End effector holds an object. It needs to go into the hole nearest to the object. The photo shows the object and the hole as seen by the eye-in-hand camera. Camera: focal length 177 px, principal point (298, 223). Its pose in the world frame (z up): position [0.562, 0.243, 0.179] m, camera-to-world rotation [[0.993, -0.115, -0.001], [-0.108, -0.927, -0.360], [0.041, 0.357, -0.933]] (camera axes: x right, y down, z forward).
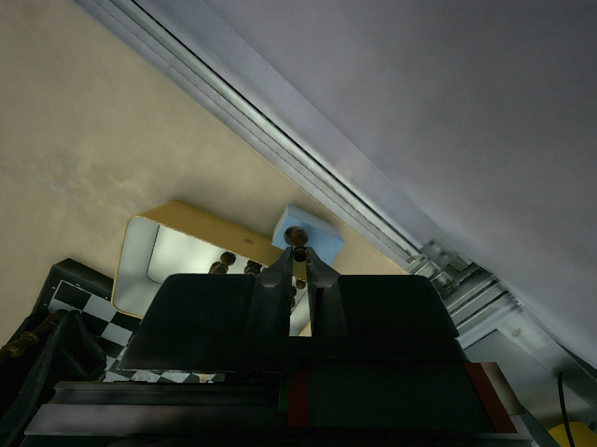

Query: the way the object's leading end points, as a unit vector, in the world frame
[0.03, 0.31, -0.95]
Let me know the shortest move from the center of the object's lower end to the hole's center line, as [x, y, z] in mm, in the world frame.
[-4.2, -1.9, 0.0]
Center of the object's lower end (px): (299, 235)
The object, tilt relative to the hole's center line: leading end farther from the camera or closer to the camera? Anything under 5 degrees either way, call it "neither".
Closer
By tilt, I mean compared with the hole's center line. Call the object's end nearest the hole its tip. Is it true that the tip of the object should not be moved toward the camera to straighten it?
Yes
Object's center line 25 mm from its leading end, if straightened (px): (300, 249)
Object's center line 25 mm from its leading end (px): (300, 257)
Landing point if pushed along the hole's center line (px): (298, 234)
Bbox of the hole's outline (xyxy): [283, 226, 305, 246]
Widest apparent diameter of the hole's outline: 22 px
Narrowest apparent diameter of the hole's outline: 20 px
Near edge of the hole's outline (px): (293, 226)
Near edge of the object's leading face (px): (298, 229)
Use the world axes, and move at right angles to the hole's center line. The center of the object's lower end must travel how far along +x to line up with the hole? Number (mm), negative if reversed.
-4.2
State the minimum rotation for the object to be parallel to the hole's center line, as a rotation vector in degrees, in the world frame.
[-18, 1, 0]
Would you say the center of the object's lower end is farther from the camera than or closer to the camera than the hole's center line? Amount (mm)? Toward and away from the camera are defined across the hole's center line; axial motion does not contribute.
Closer, 2.0 mm
